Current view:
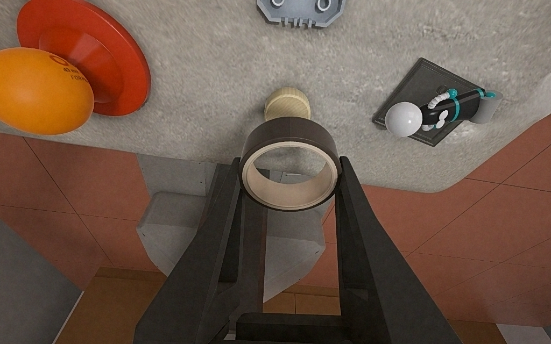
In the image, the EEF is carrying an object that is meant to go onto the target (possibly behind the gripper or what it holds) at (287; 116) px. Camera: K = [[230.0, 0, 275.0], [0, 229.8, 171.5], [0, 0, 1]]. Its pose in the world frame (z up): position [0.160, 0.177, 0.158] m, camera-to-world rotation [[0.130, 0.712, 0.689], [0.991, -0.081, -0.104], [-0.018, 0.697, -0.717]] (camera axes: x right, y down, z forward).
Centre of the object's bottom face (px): [289, 157]
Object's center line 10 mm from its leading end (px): [289, 170]
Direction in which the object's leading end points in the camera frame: [0.04, -0.68, 0.73]
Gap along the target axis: 48.7 mm
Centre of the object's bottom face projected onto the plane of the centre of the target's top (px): [287, 110]
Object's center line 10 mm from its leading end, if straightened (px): [289, 170]
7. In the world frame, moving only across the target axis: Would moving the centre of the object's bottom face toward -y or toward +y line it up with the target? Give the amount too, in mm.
-y, 0.4 mm
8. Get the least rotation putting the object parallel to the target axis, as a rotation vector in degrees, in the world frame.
[-1, 2, 0]
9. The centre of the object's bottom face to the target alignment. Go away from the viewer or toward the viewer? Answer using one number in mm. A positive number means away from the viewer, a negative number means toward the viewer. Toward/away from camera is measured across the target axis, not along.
4.5
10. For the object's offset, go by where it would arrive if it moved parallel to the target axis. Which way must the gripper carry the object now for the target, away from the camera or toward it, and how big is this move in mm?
Away from the camera, 4.5 mm.
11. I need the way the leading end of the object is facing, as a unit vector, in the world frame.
[0.03, 0.02, -1.00]
